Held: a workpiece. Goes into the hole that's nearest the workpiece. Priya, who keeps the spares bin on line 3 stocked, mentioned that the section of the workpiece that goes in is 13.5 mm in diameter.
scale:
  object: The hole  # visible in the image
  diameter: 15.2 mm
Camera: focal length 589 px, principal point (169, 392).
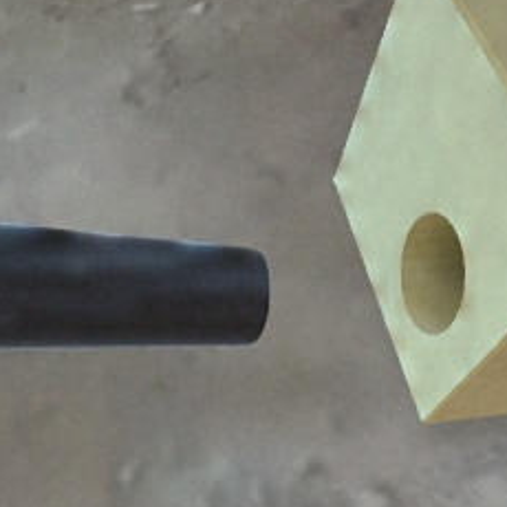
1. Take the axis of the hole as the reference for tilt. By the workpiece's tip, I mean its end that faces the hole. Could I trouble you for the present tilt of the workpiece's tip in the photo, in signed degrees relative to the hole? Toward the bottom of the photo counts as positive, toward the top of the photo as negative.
+7.8°
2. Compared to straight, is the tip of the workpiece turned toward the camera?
No
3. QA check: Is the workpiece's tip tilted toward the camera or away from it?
The tip is tilted 5.1° away from the camera.
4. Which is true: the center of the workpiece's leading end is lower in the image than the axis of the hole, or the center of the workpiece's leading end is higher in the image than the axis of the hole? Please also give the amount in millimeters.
0.6 mm lower
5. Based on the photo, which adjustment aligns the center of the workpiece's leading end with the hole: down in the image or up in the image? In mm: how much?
0.6 mm up
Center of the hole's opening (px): (429, 275)
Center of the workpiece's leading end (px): (256, 297)
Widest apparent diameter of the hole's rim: 123 px
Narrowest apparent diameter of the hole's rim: 65 px
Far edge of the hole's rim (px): (400, 278)
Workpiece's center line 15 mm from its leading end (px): (134, 293)
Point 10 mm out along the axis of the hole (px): (352, 283)
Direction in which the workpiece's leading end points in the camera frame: [0.98, 0.01, 0.18]
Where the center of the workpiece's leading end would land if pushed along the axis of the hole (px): (432, 279)
